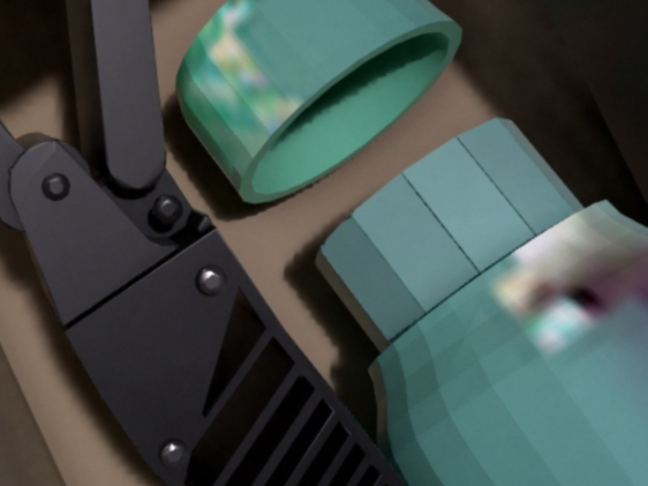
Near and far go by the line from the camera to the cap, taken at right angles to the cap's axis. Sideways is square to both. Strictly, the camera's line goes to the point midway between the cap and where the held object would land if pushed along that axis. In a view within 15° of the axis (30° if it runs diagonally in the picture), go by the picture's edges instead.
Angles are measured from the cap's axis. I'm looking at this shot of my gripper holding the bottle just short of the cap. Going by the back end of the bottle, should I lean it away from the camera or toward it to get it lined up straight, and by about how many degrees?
Toward the camera, 2°
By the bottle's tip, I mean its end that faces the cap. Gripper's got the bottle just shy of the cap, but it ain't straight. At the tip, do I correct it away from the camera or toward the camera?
Away
